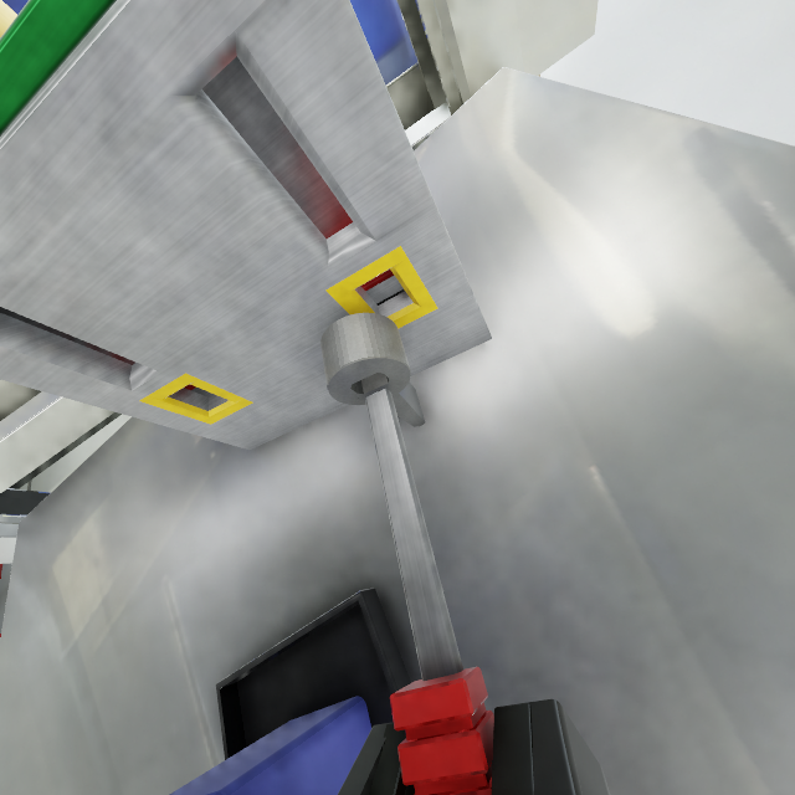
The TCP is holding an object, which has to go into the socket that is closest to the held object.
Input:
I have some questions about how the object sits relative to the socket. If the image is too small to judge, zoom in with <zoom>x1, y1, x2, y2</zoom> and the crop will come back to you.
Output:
<zoom>330, 340, 470, 480</zoom>
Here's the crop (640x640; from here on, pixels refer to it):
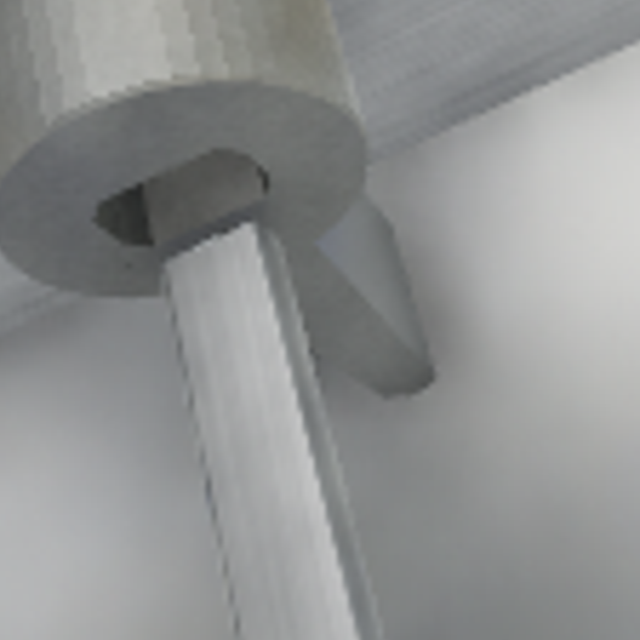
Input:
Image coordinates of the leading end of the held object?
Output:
(217, 247)
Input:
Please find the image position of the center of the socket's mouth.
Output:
(183, 199)
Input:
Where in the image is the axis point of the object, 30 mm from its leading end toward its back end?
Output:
(293, 573)
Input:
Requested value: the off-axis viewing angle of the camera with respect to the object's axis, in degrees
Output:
54°
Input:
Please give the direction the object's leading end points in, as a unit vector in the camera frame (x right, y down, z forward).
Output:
[-0.22, -0.80, 0.56]
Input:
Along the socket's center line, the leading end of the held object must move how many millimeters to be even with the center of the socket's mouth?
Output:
5.4 mm
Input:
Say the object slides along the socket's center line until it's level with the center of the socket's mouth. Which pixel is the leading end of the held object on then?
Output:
(205, 193)
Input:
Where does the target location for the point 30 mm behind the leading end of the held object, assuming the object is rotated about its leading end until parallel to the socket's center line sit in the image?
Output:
(296, 587)
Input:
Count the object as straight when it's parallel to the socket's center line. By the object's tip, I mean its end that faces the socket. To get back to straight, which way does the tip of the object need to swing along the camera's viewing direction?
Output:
Toward the camera
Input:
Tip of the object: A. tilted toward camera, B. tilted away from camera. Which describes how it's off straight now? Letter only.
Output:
B
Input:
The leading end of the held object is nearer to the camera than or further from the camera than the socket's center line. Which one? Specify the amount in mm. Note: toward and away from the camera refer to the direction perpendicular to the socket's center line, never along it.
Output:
Nearer, 0.2 mm
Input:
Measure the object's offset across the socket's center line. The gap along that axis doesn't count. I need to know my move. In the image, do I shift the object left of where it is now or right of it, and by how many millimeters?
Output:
Left of it, 2.0 mm
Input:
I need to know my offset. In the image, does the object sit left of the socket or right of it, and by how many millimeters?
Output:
Right of it, 2.0 mm
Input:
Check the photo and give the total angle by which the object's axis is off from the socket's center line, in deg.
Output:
6°
